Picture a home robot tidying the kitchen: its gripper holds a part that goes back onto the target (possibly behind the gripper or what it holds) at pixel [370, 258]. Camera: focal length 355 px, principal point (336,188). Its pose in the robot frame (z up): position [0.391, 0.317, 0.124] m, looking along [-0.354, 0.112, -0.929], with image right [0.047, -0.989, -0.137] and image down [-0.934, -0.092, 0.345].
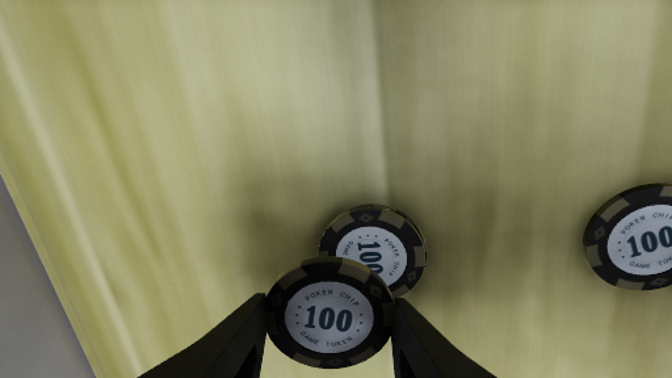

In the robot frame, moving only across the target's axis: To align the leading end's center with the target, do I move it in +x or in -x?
+x
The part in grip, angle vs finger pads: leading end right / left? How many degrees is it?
Can't tell exactly from this view: somewhere between 11° left and 19° right. I'd look again from closer, or from another side.
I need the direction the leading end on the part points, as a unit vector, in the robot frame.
[0.00, 0.13, -0.99]
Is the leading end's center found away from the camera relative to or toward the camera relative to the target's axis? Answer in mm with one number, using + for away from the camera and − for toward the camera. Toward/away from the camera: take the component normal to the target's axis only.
4
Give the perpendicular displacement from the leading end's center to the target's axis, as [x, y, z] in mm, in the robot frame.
[3.3, -11.3, 0.0]
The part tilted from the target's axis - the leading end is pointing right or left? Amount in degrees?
7° left
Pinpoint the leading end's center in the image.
(329,311)
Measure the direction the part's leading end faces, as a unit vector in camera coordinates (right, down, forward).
[0.01, -0.35, 0.94]
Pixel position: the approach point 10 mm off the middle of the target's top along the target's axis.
(369,273)
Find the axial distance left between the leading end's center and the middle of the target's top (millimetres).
28
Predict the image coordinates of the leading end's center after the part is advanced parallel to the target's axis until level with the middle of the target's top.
(340,262)
